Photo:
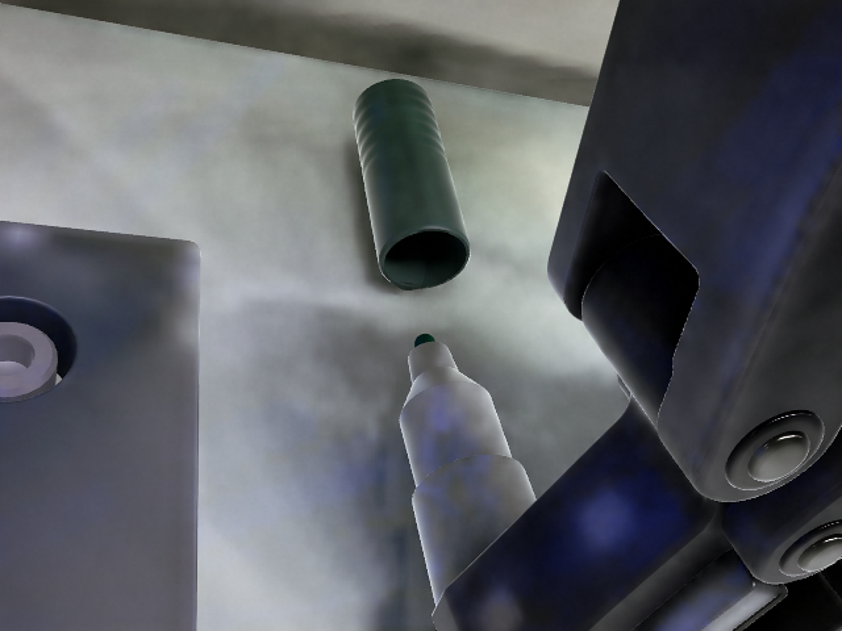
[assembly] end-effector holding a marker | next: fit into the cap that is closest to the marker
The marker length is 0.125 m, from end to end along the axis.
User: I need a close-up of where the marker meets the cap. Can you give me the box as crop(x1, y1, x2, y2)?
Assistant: crop(200, 170, 550, 520)
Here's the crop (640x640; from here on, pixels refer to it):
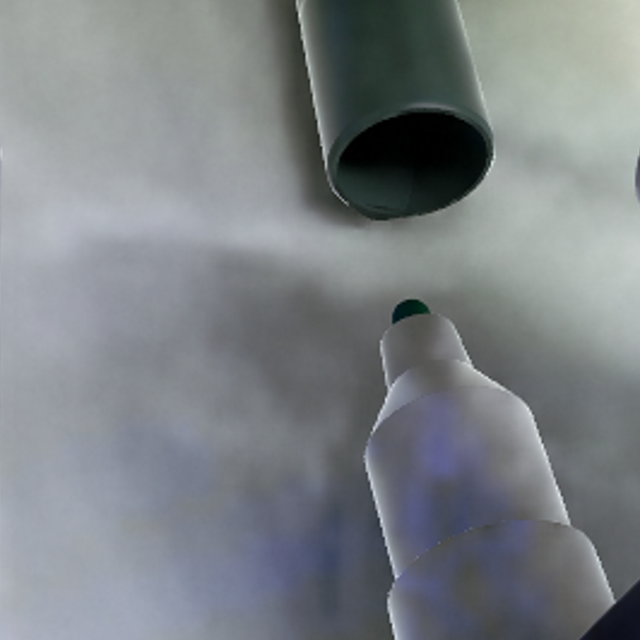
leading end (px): (407, 305)
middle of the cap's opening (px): (412, 164)
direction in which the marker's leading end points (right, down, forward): [-0.22, -0.72, 0.66]
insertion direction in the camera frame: [-0.16, -0.78, 0.60]
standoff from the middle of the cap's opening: 17 mm
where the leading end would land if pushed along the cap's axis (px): (380, 170)
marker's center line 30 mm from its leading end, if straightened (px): (467, 597)
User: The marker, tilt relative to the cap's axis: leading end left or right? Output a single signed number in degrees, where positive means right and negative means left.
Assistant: -4
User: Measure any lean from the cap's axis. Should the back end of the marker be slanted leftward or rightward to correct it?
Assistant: It should be slanted leftward.
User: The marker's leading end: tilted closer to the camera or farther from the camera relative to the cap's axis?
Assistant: farther
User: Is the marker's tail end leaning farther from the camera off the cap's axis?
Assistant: no
